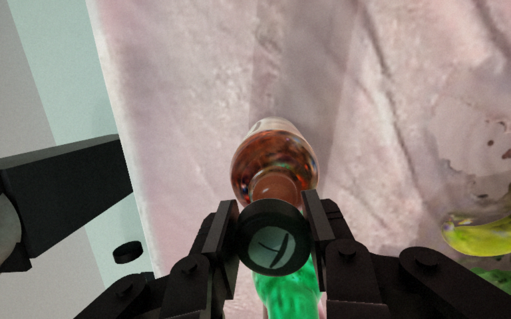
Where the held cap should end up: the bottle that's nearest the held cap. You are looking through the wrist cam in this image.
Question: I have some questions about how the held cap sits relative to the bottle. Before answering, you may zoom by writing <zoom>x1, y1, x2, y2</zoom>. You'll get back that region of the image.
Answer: <zoom>220, 160, 350, 290</zoom>
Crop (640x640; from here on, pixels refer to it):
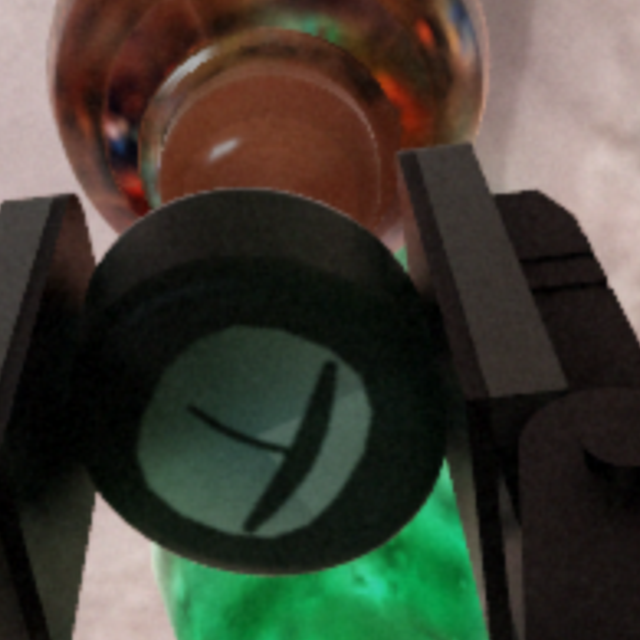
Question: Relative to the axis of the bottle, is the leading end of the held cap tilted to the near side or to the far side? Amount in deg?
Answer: 3 deg to the near side
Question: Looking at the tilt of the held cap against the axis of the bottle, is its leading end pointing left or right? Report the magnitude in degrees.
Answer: 1 deg right
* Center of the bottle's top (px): (270,203)
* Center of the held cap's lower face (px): (252,326)
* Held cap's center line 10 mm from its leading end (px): (251,392)
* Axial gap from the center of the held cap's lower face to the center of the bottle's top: 27.4 mm
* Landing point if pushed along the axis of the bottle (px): (250,207)
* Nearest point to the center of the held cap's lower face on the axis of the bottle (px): (277,321)
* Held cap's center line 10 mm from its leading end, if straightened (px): (253,385)
